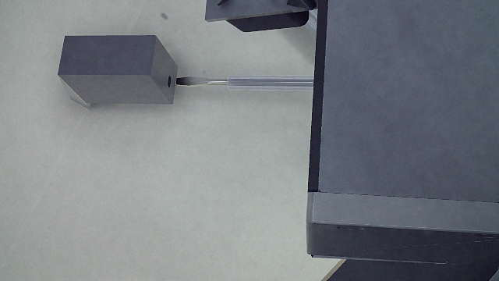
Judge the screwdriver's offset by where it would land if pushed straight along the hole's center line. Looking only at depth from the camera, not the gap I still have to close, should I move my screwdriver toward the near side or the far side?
Toward the near side.
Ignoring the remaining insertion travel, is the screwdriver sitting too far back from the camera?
Yes.
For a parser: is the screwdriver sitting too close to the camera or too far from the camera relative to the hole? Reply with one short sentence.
It is too far from the camera.
